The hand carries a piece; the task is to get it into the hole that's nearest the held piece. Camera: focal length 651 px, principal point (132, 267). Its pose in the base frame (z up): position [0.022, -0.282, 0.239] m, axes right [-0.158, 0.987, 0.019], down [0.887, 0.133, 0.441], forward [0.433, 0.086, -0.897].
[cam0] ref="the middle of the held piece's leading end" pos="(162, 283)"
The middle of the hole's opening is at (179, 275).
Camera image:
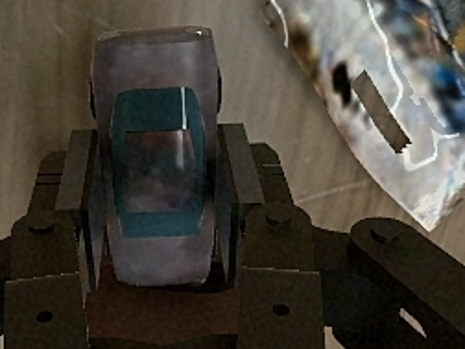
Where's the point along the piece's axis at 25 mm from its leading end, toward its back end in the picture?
(160, 211)
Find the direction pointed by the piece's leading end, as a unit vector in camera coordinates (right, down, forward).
[0.06, 0.76, 0.64]
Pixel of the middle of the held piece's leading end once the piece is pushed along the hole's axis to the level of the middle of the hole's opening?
(162, 287)
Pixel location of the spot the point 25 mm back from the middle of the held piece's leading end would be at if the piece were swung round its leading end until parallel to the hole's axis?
(175, 212)
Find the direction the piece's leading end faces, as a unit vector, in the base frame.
[0.95, 0.21, -0.24]
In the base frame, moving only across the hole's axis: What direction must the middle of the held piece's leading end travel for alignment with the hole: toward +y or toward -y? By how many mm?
+y, 5.1 mm
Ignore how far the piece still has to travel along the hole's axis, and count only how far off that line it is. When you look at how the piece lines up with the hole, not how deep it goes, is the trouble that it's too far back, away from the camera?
No
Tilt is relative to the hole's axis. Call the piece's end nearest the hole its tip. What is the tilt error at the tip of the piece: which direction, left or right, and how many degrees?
Right, 9°
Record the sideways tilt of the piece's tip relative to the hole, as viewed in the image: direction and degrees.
Right, 9°
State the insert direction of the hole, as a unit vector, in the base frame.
[0.96, 0.06, -0.27]
